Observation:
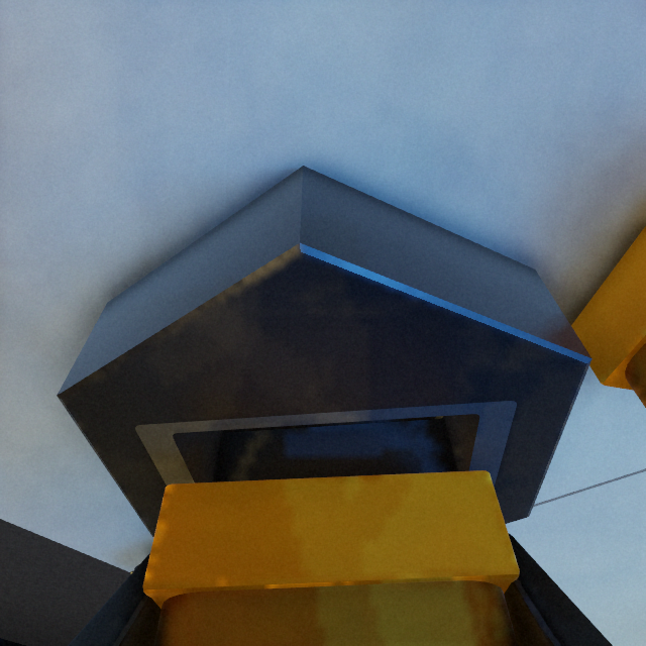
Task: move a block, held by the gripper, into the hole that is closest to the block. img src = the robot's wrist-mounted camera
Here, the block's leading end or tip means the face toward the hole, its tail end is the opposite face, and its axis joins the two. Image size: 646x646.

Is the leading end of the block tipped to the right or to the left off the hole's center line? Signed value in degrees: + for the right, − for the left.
-0.6

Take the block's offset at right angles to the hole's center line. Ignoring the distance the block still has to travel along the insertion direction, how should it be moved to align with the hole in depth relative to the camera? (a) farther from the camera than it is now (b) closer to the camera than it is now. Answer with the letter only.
b

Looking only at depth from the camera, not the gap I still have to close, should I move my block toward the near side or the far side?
Toward the near side.

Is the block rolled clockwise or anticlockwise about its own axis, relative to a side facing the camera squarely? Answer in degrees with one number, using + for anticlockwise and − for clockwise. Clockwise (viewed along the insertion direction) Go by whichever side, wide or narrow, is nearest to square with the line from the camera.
0.7

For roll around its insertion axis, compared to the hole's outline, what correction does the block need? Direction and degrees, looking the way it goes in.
Counterclockwise 2.6°

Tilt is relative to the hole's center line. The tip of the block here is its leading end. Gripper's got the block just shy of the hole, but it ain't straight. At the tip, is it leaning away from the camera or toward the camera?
Toward

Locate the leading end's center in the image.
(329, 512)

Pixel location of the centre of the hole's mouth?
(329, 467)

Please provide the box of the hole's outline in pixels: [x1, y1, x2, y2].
[170, 413, 480, 510]

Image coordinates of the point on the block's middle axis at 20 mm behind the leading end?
(333, 619)

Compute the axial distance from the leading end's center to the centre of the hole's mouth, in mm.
9.5 mm

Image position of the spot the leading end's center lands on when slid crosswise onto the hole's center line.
(330, 507)

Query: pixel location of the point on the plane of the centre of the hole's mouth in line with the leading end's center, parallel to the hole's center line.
(328, 473)
